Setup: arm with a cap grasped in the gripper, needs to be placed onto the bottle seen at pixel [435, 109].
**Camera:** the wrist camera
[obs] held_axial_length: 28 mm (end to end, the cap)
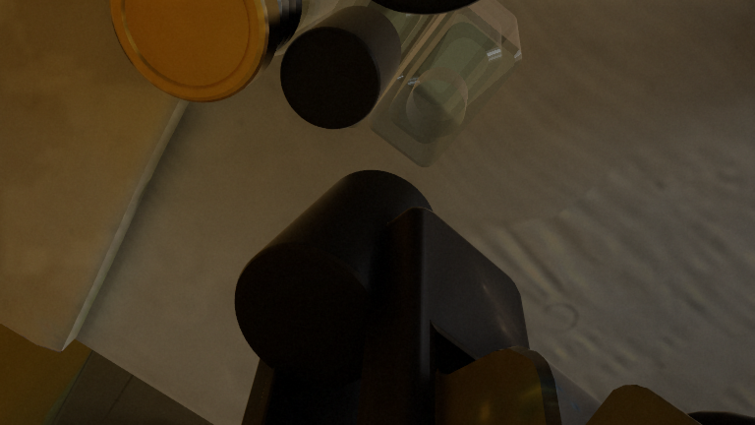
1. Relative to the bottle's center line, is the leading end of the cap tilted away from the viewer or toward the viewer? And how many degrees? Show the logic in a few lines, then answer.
Leading end at [377, 228]
20 mm back along its center line: [329, 290]
If it were straight, that would be at [349, 302]
The difference has a component of 2.7 px toward the viewer
At about 6.36 px/mm, that's 2.7 / 6.36 = 0.4 mm
Its tail end leans asin(0.4 / 20) = 1° that way, so its leading end points away from the viewer
=> away, 1°
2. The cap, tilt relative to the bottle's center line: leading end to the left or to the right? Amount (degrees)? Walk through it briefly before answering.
Leading end at [377, 228]
20 mm back along its center line: [329, 290]
If it were straight, that would be at [349, 302]
The difference has a component of 22.7 px to the left
At about 7.88 px/mm, that's 22.7 / 7.88 = 2.9 mm
Its tail end leans asin(2.9 / 20) = 8° that way, so its leading end points to the right
=> right, 8°
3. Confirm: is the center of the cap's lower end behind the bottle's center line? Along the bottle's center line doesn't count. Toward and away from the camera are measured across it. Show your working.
Leading end at [377, 228], bottle at [435, 109]
Gap along the axis ≈ 41.6 mm
Pushed straight on, it lands at [412, 138]
Its miss has a component of 35.5 px away from the viewer
Scale that way ≈ 4.49 px/mm
Offset = 35.5 / 4.49 = 7.9 mm
=> yes
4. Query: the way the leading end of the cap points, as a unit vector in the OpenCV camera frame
[0.31, -0.37, 0.88]
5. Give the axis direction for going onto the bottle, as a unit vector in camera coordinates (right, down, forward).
[0.18, -0.44, 0.88]
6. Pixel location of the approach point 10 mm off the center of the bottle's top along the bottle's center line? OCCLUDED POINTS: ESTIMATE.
[430, 124]
